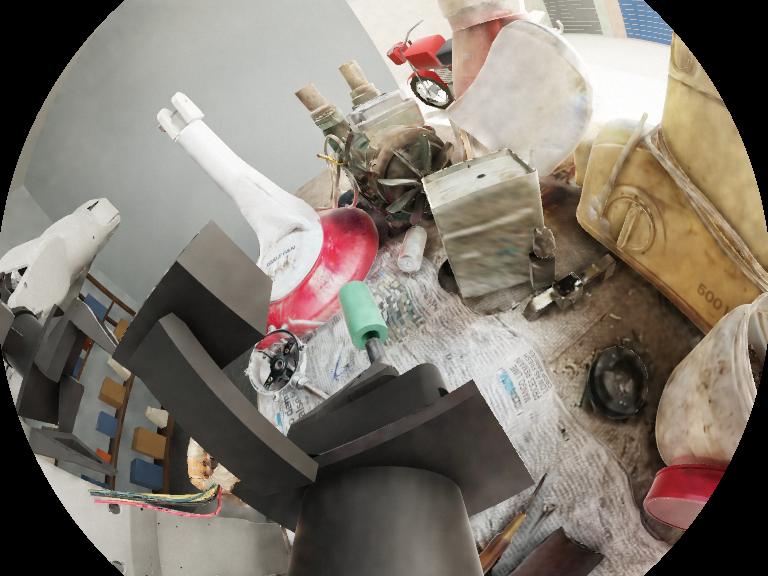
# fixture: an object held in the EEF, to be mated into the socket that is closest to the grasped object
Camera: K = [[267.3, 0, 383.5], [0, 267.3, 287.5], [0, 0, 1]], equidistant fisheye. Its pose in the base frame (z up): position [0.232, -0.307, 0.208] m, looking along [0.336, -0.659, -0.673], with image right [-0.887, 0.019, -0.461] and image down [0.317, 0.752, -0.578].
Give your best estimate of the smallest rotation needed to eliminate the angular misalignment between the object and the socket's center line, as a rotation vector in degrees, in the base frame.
[2, 1, 3]
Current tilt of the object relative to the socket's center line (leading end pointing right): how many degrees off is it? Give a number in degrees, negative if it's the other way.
2.1
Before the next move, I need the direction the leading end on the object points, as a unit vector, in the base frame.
[0.29, -0.96, 0.05]
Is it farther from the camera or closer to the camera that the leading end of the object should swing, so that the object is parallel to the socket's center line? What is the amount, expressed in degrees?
3.4 degrees farther
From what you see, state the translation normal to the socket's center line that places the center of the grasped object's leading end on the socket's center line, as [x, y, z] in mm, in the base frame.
[-0.6, -0.2, 2.2]
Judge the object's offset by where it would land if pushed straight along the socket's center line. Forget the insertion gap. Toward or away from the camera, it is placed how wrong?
Too far away from the camera
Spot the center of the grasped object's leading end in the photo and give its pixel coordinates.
(372, 341)
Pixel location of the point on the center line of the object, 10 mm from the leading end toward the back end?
(376, 352)
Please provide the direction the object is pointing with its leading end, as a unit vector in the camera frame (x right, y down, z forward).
[-0.30, -0.65, 0.70]
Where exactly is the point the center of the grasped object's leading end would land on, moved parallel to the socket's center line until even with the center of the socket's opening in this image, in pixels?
(371, 339)
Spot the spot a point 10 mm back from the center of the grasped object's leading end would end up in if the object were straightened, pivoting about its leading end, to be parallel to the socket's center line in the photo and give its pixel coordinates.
(376, 351)
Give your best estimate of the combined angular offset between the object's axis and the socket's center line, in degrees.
4.0
